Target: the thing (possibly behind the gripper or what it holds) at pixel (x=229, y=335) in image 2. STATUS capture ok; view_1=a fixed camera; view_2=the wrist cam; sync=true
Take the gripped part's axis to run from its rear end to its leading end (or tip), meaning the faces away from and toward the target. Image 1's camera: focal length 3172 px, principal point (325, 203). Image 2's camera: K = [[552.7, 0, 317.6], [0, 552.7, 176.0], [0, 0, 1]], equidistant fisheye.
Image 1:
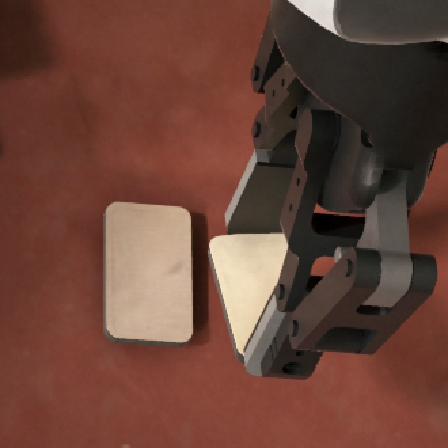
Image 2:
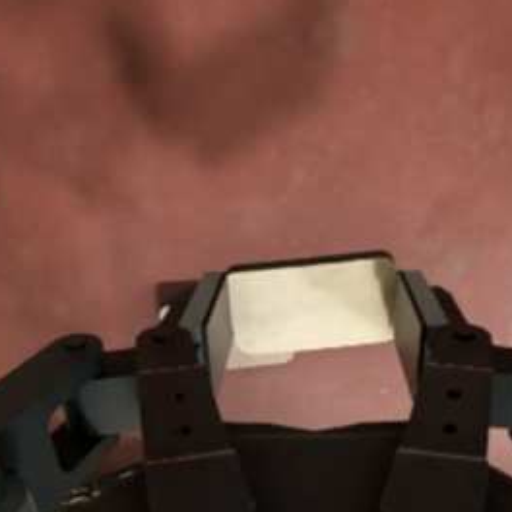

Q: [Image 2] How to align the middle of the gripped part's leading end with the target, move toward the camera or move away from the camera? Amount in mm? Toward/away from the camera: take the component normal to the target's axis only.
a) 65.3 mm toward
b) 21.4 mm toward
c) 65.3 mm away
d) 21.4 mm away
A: d
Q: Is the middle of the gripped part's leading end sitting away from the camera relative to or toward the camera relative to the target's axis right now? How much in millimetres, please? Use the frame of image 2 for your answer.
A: 21.4 mm toward
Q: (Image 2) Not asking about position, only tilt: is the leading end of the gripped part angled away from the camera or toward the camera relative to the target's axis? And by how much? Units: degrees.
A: 2° toward
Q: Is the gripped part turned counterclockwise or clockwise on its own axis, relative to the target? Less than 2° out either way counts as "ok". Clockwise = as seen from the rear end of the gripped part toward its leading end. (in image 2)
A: Counterclockwise
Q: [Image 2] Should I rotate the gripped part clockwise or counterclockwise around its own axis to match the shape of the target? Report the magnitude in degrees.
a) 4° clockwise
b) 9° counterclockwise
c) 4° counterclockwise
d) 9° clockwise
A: d
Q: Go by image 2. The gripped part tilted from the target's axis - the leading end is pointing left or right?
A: Right
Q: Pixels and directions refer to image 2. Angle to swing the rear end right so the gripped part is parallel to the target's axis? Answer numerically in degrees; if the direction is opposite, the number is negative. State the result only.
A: 17
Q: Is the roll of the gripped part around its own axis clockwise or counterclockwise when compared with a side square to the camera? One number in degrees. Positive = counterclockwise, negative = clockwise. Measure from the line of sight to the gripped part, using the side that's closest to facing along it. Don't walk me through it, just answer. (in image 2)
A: 6
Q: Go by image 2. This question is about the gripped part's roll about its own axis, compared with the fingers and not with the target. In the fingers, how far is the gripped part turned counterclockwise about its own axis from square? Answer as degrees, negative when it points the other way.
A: 6
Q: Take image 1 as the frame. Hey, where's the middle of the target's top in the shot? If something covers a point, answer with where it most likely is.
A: (149, 271)
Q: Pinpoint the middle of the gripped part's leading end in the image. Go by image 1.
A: (265, 300)
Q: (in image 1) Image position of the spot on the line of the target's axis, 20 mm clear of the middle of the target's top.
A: (163, 248)
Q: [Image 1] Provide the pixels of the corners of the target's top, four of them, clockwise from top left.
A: (105, 199), (192, 206), (194, 343), (105, 337)
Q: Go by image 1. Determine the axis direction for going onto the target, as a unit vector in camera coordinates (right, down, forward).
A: [-0.27, 0.38, 0.88]
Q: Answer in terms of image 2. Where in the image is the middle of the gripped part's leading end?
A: (313, 299)
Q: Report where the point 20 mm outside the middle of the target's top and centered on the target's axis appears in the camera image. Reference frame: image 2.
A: (237, 367)
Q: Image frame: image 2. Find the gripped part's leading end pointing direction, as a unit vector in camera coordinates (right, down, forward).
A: [-0.01, -0.37, 0.93]
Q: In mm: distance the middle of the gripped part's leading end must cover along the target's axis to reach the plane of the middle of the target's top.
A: 33.5 mm
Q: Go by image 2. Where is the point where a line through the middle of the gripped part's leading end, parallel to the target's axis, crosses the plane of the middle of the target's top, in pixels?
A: (286, 255)
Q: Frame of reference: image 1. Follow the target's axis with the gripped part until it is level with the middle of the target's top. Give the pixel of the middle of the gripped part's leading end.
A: (238, 337)
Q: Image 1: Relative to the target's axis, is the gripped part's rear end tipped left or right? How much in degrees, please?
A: 7° left
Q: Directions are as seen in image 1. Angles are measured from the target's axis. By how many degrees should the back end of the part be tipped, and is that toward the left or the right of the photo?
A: 7°, toward the right.
